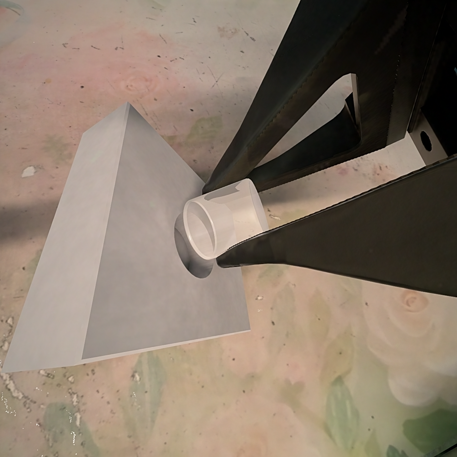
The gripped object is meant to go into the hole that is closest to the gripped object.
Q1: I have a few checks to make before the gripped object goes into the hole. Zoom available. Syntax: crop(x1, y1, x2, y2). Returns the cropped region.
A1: crop(90, 180, 270, 360)
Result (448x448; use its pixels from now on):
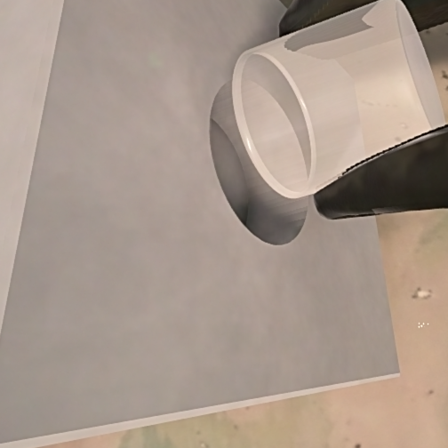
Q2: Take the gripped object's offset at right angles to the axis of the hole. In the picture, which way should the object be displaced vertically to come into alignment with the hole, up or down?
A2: Down
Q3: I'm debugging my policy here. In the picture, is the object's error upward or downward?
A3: Upward
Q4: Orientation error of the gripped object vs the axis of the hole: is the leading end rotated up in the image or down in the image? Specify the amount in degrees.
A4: 1° up
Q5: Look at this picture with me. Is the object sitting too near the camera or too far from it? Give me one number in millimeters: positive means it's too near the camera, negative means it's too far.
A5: -0.9 mm
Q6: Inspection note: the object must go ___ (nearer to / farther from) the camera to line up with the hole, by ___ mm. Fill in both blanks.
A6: Nearer to, 0.9 mm
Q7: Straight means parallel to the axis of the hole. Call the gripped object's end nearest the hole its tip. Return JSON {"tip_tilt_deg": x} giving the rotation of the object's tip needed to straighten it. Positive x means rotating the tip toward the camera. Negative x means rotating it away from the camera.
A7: {"tip_tilt_deg": -2}
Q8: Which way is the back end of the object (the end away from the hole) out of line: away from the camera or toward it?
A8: Away from the camera
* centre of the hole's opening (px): [265, 159]
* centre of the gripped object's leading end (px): [277, 122]
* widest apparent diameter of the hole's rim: 173 px
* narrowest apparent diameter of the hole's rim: 88 px
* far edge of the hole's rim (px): [299, 145]
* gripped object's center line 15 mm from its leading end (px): [360, 95]
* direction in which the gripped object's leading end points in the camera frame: [-0.91, 0.29, 0.30]
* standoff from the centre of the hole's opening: 3.7 mm
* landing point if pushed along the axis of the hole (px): [258, 129]
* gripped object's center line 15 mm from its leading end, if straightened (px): [358, 94]
